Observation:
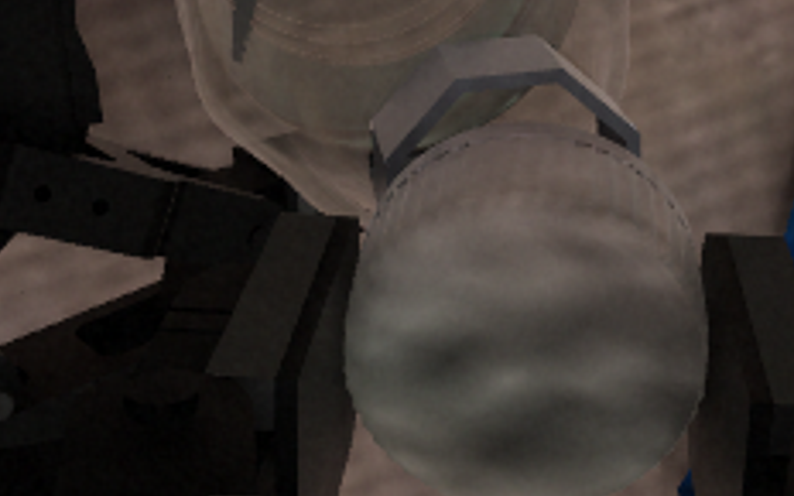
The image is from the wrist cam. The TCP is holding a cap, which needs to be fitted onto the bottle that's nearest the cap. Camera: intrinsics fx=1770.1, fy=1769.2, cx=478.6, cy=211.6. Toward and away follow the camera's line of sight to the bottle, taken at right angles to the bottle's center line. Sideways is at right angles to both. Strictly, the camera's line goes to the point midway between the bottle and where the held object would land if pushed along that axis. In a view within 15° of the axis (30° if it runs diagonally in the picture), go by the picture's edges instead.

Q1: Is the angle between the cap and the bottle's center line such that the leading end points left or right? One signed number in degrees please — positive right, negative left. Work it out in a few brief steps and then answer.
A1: Leading end at (528, 275)
10 mm back along its center line: (526, 327)
If it were straight, that would be at (549, 316)
The difference has a component of 25.8 px left
At about 11.35 px/mm, that's 25.8 / 11.35 = 2.3 mm
Its rear end leans asin(2.3 / 10) = 13° that way, so its leading end points right
So: 13
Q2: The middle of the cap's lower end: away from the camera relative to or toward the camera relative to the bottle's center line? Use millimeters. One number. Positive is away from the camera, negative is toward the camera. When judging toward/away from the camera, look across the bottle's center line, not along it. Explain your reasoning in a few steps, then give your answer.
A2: Leading end at (528, 275), bottle at (516, 197)
Gap along the axis ≈ 4.8 mm
Pushed straight on, it lands at (519, 257)
Its miss has a component of 55.1 px away from the camera
Scale that way ≈ 9.73 px/mm
Offset = 55.1 / 9.73 = 5.7 mm
So: 5.7
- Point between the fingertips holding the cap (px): (524, 353)
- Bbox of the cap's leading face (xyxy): [361, 120, 696, 417]
